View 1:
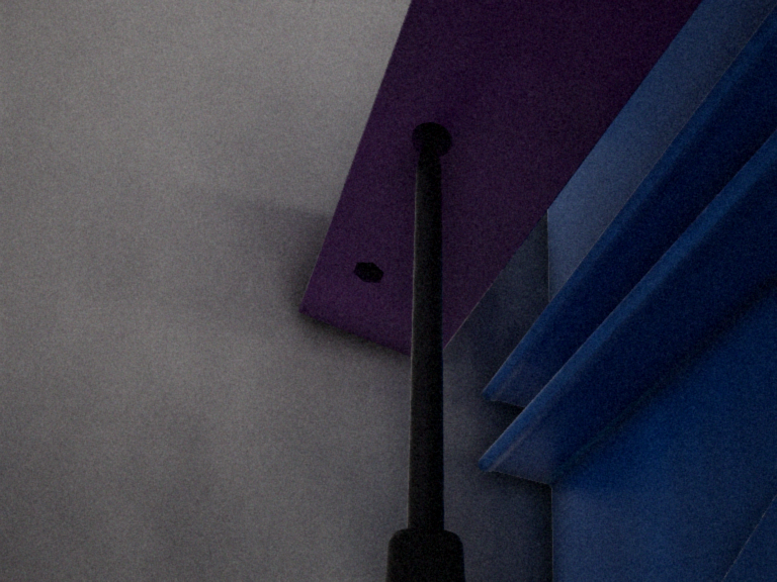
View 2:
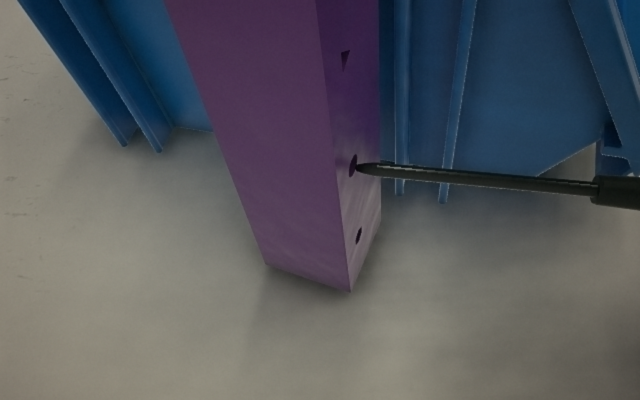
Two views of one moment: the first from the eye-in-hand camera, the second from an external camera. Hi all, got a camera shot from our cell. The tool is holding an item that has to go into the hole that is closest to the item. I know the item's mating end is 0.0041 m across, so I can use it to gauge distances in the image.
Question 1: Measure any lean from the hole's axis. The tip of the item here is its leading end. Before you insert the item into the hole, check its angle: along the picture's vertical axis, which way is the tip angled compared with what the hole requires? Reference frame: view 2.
Down
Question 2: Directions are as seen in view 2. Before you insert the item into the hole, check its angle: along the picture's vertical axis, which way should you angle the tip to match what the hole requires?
Up
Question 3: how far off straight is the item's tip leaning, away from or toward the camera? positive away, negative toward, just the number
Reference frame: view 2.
-8°
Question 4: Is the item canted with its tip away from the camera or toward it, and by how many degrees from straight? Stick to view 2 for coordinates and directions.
Tip toward the camera, 8°
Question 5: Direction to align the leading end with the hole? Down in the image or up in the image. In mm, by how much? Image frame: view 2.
0 mm
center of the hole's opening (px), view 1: x=431, y=140
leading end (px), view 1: x=429, y=143
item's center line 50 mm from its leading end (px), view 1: x=426, y=417
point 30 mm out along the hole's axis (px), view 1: x=389, y=267
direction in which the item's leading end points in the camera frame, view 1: [0.04, -0.80, 0.59]
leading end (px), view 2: x=355, y=167
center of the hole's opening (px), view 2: x=353, y=165
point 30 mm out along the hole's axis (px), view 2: x=456, y=191
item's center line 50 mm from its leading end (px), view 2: x=537, y=184
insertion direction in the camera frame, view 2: [-0.91, -0.26, 0.31]
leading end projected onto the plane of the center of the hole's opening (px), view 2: x=352, y=167
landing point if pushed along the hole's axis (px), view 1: x=429, y=141
